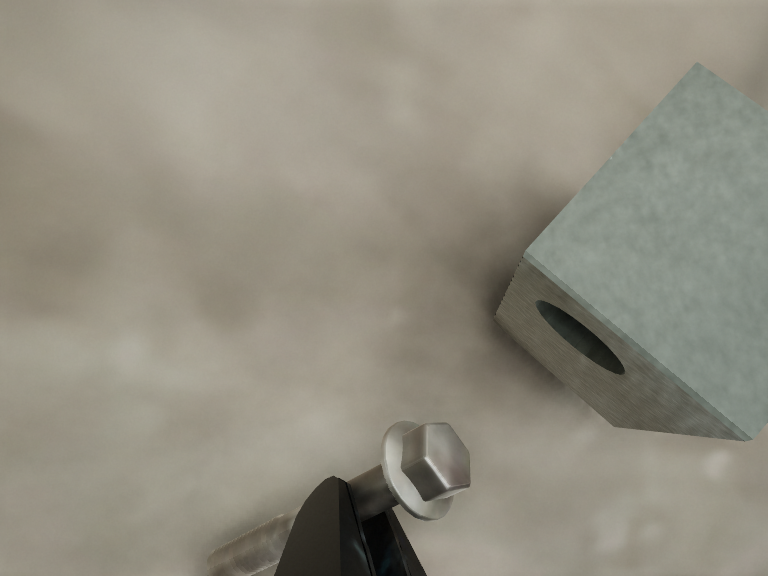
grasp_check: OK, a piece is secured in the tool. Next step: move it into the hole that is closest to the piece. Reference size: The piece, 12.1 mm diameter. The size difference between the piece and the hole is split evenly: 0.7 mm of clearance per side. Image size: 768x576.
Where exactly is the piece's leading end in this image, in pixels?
(449, 454)
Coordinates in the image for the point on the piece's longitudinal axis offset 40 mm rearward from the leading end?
(245, 551)
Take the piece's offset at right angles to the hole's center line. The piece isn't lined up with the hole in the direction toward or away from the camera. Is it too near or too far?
Too near
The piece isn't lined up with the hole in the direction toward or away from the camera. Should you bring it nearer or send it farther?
Farther
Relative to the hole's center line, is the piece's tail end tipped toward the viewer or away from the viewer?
Away
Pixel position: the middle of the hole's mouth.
(578, 337)
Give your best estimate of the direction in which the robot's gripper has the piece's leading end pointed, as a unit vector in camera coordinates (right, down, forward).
[0.70, -0.50, -0.52]
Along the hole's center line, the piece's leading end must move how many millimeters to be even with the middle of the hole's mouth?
21 mm
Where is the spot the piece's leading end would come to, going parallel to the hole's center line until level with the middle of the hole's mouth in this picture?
(568, 320)
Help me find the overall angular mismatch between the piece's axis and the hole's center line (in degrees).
37°
